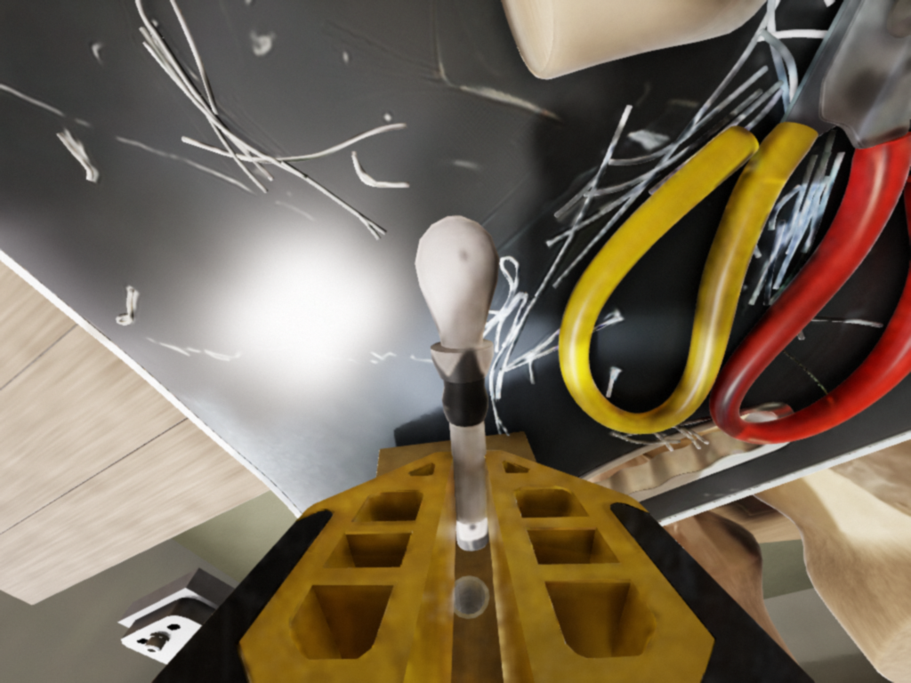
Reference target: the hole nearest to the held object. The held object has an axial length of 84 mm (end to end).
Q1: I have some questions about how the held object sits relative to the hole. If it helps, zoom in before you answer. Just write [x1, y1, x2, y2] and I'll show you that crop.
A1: [370, 380, 600, 610]
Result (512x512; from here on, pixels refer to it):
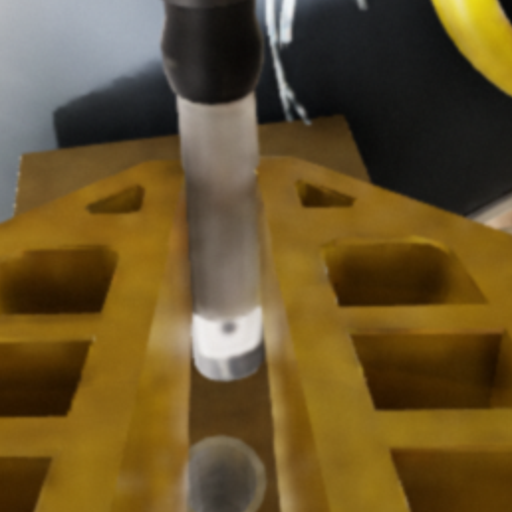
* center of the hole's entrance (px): [219, 481]
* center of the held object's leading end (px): [230, 366]
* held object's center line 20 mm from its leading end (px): [223, 228]
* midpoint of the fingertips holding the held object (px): [222, 194]
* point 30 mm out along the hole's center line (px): [207, 335]
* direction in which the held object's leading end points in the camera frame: [0.05, 0.96, 0.28]
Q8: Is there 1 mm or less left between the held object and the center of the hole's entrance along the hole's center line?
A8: no
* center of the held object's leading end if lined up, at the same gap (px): [211, 391]
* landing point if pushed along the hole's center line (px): [236, 456]
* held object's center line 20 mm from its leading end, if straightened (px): [222, 255]
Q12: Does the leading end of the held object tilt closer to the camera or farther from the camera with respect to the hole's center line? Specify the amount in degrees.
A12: 11 deg closer
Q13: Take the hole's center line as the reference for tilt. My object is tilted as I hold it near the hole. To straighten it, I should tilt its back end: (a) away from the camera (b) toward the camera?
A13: b
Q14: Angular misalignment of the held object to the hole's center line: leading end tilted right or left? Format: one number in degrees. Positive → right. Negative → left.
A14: -1
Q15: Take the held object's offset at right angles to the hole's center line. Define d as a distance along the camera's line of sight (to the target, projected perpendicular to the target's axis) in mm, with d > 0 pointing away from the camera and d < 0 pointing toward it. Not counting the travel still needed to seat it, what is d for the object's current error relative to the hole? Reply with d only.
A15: 2.8
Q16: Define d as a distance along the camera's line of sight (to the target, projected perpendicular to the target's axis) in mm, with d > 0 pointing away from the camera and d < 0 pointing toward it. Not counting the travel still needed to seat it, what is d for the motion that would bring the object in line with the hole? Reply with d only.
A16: -2.8
